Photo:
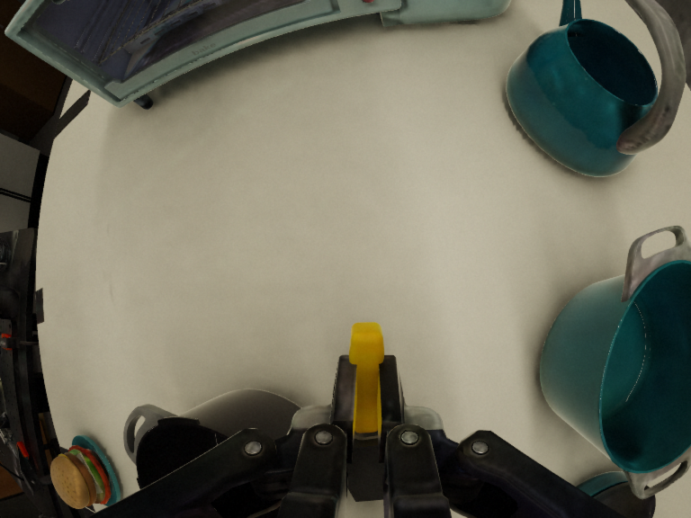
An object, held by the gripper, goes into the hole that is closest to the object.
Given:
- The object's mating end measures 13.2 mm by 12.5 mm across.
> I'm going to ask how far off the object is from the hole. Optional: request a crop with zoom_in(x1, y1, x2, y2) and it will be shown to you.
zoom_in(280, 350, 420, 490)
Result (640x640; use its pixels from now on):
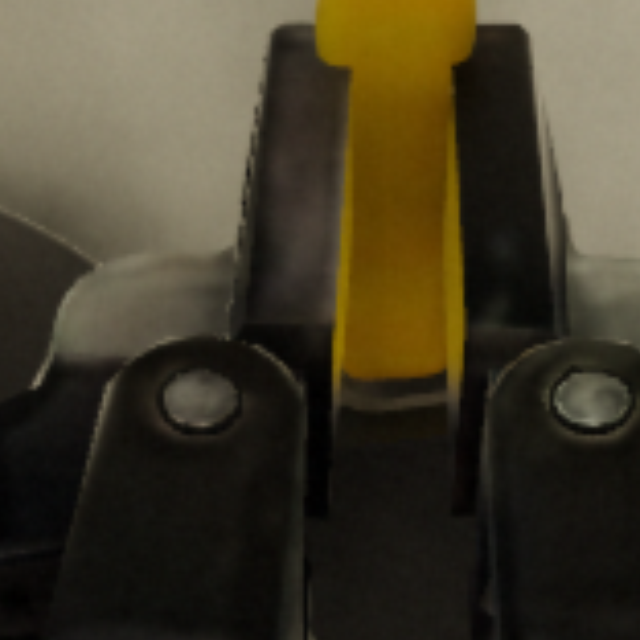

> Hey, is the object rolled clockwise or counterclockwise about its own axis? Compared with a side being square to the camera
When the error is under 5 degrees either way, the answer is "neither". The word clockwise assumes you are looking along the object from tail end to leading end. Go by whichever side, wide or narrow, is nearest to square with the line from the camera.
neither

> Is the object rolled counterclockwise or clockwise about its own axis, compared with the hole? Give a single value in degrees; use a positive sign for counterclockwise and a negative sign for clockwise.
4

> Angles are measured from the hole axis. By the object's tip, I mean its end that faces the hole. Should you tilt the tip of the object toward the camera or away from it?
toward

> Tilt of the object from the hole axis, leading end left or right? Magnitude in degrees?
left, 13 degrees

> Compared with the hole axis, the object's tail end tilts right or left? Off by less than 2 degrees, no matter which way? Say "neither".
right

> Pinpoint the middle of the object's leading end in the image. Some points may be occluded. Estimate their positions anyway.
x=391, y=349

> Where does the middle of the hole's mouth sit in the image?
x=420, y=342

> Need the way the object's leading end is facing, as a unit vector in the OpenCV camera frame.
[0.03, 0.95, 0.32]

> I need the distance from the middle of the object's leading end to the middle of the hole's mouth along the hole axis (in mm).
2 mm

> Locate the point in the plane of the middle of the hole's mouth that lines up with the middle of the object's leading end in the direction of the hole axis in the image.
x=395, y=359

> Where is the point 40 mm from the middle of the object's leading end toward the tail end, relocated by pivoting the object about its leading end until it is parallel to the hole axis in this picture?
x=276, y=35

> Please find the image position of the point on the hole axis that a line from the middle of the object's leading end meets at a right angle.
x=416, y=332
